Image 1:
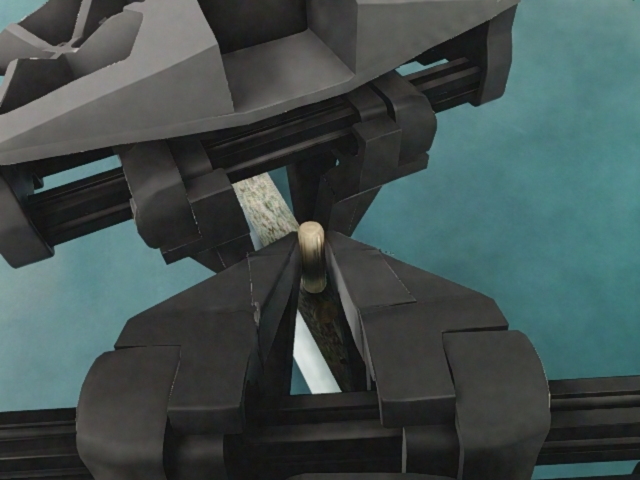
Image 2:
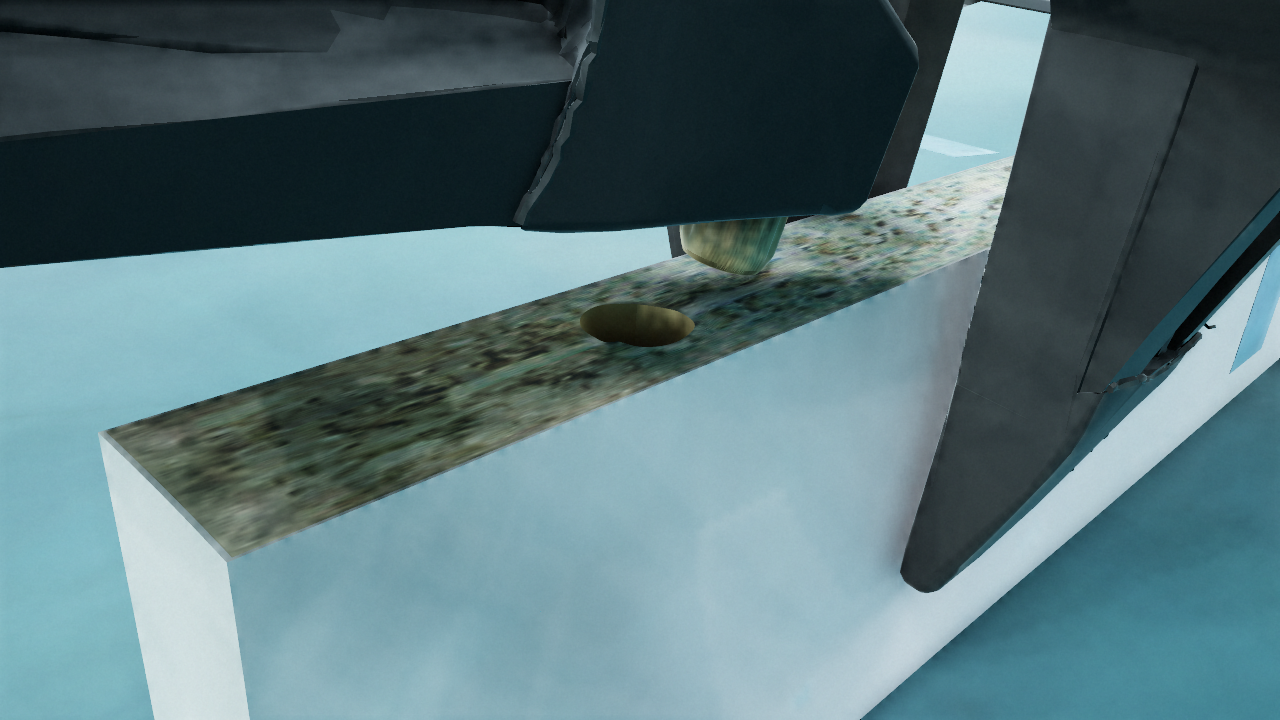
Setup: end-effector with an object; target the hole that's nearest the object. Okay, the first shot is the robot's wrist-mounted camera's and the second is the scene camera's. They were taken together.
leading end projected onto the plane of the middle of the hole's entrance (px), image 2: (715, 297)
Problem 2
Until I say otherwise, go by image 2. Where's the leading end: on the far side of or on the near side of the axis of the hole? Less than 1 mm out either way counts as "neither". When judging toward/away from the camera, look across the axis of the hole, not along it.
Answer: far side
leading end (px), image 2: (719, 262)
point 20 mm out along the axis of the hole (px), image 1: (324, 276)
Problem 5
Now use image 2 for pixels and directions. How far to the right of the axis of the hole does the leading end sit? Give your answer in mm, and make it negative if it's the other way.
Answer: 5.7
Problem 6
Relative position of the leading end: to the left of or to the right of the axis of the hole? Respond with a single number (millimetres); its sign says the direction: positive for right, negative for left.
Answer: 5.7
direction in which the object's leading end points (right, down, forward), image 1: [0.05, 0.81, 0.59]
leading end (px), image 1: (314, 287)
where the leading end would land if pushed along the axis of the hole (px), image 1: (315, 292)
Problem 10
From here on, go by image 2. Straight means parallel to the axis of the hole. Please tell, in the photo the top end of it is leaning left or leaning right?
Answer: right
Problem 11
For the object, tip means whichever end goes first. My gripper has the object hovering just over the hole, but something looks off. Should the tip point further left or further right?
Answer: Further right.
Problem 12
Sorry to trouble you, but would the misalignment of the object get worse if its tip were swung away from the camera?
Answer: No
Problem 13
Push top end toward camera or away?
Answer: toward
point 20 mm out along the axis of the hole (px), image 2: (657, 42)
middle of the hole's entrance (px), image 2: (637, 323)
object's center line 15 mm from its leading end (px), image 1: (312, 251)
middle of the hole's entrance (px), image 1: (325, 312)
